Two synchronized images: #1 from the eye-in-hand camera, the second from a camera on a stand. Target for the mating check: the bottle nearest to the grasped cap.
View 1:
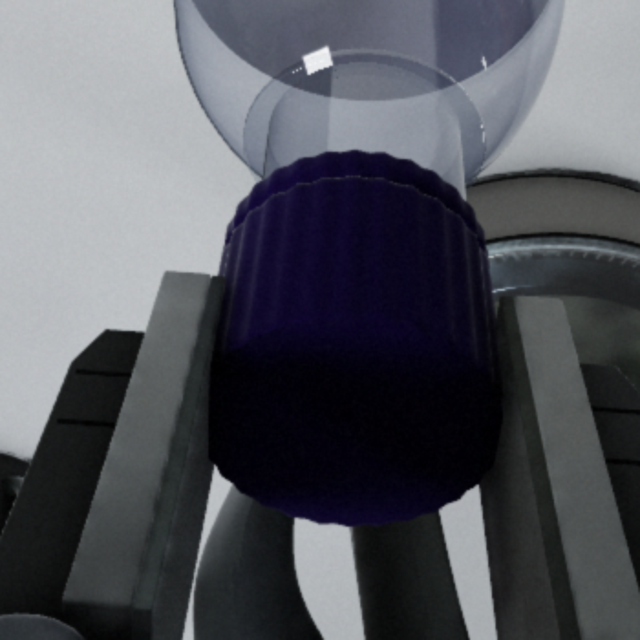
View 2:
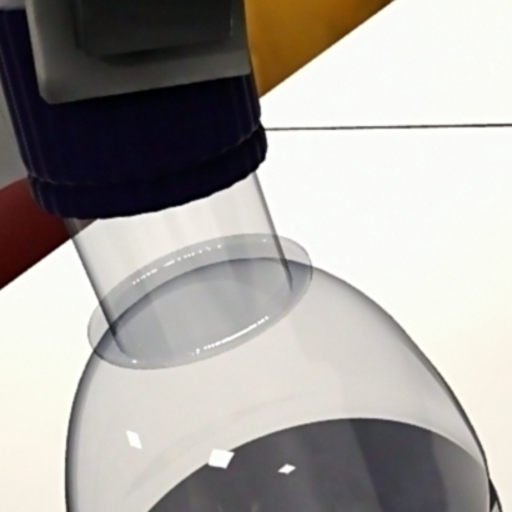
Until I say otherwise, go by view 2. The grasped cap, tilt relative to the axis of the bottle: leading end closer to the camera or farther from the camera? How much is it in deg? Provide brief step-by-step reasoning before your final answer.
If it were straight, the grasped cap would be seen about 71° from end-on
It's seen about 72° from end-on
Its back end leans 72 - 71 = 1° farther from the camera, so its leading end points closer to the camera
Answer: 1 degree closer
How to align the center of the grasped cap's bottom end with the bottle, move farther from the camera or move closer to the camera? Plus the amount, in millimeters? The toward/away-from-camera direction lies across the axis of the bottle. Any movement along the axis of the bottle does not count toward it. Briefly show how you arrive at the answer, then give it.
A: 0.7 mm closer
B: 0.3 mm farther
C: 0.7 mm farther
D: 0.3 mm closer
View 2: leading end at (152, 175), bottle at (197, 291)
View 1: leading end at (355, 252), bottle at (363, 150)
Let g be the gap along the axis, d the offset away from view 2's camera, and s the offset to the right in view 2
s ≈ -0.1 mm
In view 2 it looks 15.7 mm out along the axis: 0.9 g + 0.44 d = 15.7
In view 1 it looks -0.7 mm across the axis (right is positive): -0.98 d + 0.22 s = -0.7
Solving: g = 17.1 mm, d = 0.7 mm
Answer: A
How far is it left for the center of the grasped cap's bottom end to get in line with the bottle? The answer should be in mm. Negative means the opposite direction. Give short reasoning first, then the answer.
Leading end at (152, 175), bottle at (197, 291)
Gap along the axis ≈ 17.1 mm
Pushed straight on, it lands at (196, 289)
Its miss has a component of 0.4 px left
Scale that way ≈ 7.59 px/mm
Offset = 0.4 / 7.59 = 0.1 mm
Answer: -0.1
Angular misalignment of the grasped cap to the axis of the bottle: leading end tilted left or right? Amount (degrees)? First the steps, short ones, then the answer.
Leading end at (152, 175)
10 mm back along its center line: (134, 99)
If it were straight, that would be at (125, 102)
The difference has a component of 10.4 px right
At about 8.23 px/mm, that's 10.4 / 8.23 = 1.3 mm
Its back end leans asin(1.3 / 10) = 7° that way, so its leading end points left
Answer: 7 degrees left
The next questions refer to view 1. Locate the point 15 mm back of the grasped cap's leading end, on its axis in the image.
(351, 352)
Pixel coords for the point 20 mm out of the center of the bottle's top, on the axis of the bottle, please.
(360, 273)
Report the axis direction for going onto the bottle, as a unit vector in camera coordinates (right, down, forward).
[0.04, -0.61, 0.79]
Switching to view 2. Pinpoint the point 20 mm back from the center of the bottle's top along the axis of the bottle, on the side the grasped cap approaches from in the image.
(145, 156)
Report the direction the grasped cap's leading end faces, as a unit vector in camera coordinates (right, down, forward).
[0.17, 0.91, 0.38]
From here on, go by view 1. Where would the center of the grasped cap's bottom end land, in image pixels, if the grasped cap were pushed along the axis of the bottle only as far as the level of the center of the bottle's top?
(358, 150)
